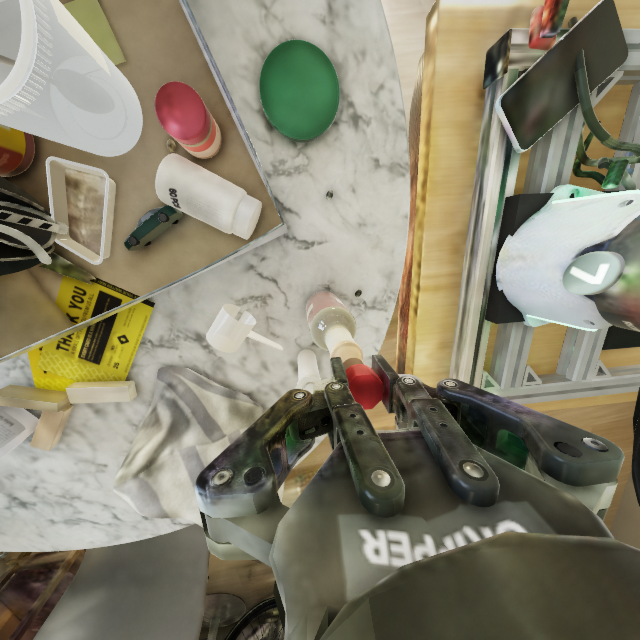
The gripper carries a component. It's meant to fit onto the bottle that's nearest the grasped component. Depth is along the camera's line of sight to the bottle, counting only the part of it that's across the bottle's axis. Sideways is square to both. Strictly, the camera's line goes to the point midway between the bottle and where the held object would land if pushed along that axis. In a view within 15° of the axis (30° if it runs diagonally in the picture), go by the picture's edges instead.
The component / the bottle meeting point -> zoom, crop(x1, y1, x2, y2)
crop(320, 330, 420, 430)
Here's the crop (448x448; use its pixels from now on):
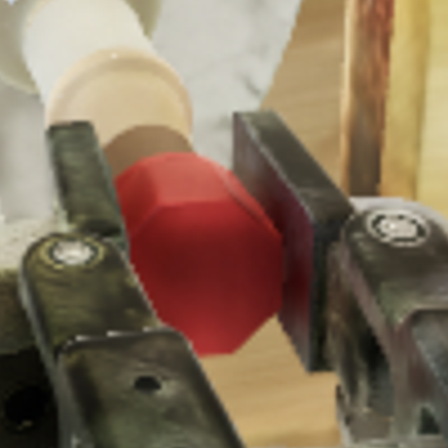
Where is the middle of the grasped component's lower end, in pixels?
[173, 228]
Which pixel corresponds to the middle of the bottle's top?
[145, 173]
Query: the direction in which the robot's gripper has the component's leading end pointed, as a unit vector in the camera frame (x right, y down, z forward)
[-0.06, -0.22, 0.97]
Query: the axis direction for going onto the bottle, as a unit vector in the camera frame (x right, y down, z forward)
[-0.11, -0.30, 0.95]
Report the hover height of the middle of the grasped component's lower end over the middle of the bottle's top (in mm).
19.1
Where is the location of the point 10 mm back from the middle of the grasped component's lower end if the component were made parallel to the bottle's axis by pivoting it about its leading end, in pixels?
[193, 267]
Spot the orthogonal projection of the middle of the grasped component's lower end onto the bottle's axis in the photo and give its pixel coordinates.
[176, 237]
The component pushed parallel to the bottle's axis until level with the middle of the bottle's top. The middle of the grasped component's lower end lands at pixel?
[142, 165]
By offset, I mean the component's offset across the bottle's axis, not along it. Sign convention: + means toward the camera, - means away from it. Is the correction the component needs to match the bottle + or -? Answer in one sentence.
The correction is -.
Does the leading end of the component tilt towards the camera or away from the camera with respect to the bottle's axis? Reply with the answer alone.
away
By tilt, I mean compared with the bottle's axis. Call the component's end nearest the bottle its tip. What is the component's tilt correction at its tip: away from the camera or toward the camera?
The tip needs 5° toward the camera.
